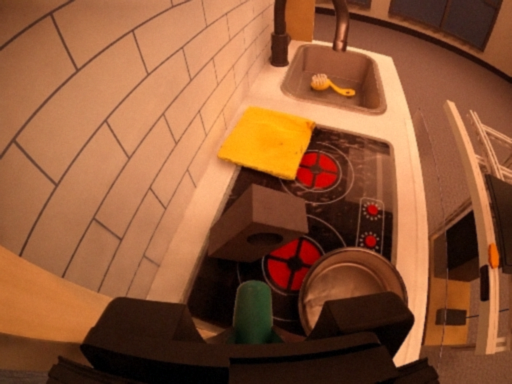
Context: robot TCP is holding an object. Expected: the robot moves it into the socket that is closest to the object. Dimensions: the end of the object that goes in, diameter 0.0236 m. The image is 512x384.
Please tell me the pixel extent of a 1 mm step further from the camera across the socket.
0.5
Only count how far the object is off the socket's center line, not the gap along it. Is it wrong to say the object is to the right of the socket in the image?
Yes
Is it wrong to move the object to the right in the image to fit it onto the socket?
No
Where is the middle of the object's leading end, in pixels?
(253, 281)
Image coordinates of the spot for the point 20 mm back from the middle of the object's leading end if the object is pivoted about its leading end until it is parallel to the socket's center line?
(254, 310)
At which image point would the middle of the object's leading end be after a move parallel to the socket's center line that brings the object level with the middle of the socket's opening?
(253, 242)
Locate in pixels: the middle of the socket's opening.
(265, 239)
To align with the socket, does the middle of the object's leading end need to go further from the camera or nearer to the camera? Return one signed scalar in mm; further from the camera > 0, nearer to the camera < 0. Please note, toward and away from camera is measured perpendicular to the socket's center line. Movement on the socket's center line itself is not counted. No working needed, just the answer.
-5.2
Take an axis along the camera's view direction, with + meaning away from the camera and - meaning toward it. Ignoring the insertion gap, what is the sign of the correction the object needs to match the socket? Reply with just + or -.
-
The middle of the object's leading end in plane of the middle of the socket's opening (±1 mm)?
No
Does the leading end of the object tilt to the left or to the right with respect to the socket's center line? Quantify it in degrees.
0°
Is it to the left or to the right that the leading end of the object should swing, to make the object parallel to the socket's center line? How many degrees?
0°
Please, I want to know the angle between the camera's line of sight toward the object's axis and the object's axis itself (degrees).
78
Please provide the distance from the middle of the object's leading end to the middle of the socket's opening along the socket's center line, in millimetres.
28.3
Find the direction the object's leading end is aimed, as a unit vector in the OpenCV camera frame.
[0.00, -0.83, 0.55]
